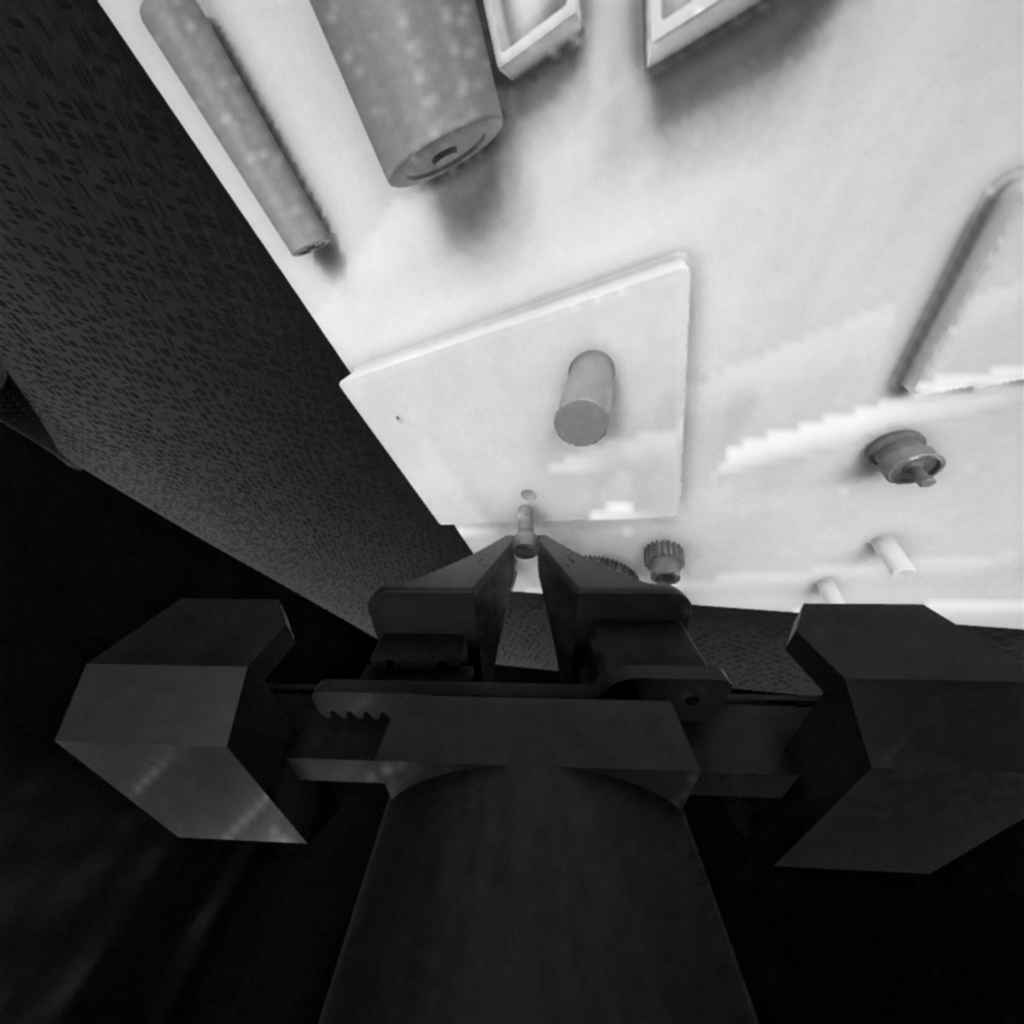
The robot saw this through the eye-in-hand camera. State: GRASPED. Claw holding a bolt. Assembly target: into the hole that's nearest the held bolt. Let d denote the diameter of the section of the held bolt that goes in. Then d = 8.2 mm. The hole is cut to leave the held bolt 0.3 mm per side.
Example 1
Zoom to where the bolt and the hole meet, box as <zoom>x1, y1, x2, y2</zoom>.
<zoom>470, 470, 570, 570</zoom>
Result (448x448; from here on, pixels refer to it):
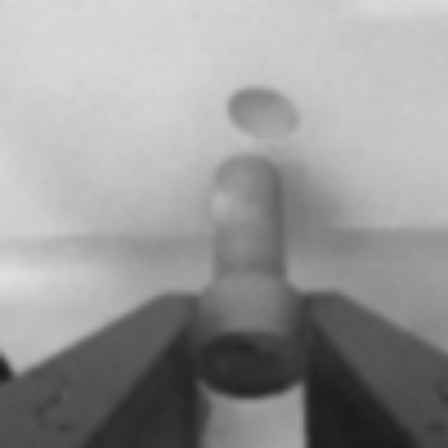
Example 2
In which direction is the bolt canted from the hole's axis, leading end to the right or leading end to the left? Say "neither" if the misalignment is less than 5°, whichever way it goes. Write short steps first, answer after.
Leading end at (247, 177)
20 mm back along its center line: (249, 306)
If it were straight, that would be at (206, 304)
The difference has a component of 42.1 px to the right
At about 8.93 px/mm, that's 42.1 / 8.93 = 4.7 mm
Its tail end leans asin(4.7 / 20) = 14° that way, so its leading end points to the left
So: left
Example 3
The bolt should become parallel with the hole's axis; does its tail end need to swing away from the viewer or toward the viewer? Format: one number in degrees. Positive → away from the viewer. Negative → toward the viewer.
4
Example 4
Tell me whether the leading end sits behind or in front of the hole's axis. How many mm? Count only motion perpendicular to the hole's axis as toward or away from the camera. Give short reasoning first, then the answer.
Leading end at (247, 177), hole at (262, 115)
Gap along the axis ≈ 8.9 mm
Pushed straight in, it lands at (263, 127)
Its miss has a component of 10.8 px away from the viewer
Scale that way ≈ 5.51 px/mm
Offset = 10.8 / 5.51 = 2.0 mm
So: behind, 2.0 mm
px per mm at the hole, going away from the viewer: 5.6
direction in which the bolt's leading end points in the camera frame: [0.02, -0.73, 0.69]
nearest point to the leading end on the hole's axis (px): (246, 165)
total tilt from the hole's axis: 14°
